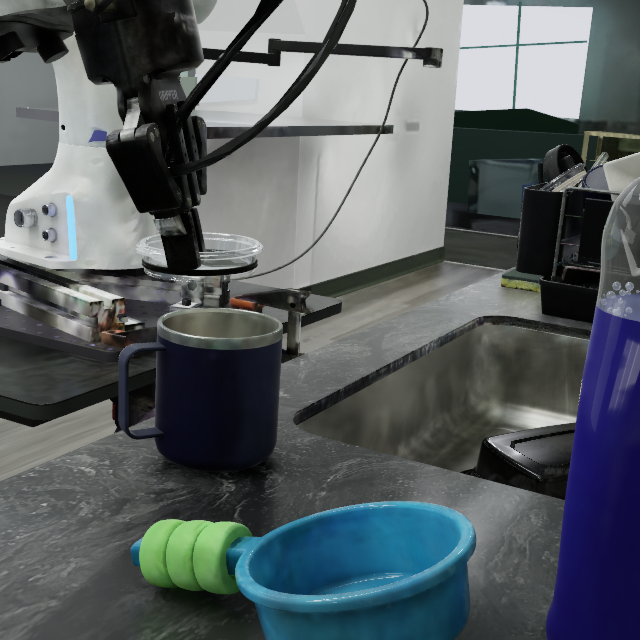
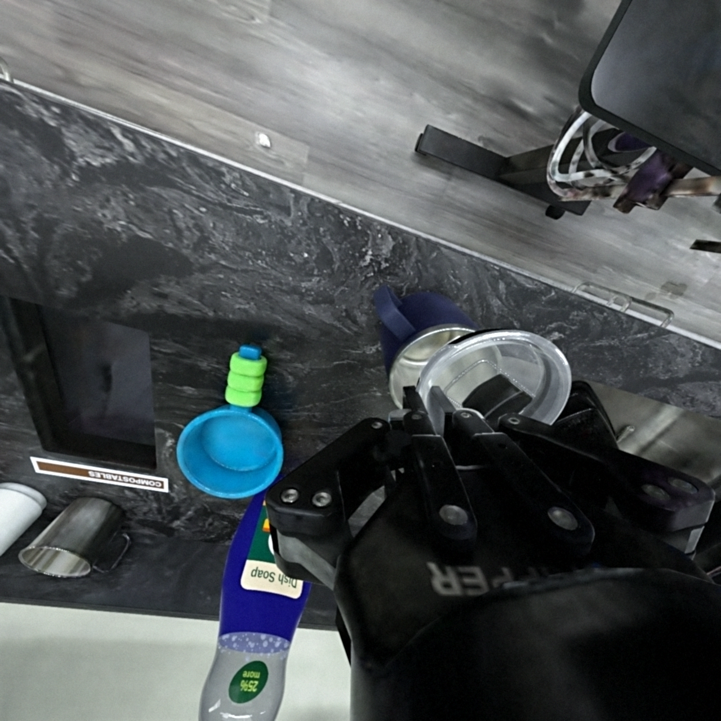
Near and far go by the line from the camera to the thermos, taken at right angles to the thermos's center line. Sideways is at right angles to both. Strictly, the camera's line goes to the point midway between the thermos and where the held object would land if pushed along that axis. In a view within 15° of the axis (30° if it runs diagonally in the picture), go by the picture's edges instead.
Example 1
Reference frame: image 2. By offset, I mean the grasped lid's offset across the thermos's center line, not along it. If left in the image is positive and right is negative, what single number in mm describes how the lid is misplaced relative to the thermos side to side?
-17.3 mm

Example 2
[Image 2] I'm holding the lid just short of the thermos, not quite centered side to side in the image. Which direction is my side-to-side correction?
Leftward.

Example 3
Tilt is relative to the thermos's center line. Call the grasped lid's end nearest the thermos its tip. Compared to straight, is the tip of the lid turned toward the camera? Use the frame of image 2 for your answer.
No

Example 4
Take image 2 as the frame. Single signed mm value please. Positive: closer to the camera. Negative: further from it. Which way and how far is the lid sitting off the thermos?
11.5

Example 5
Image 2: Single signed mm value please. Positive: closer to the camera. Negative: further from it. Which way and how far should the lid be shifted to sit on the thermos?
-11.5

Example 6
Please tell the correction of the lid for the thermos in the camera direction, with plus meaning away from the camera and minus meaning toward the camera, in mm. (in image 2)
+11.5 mm
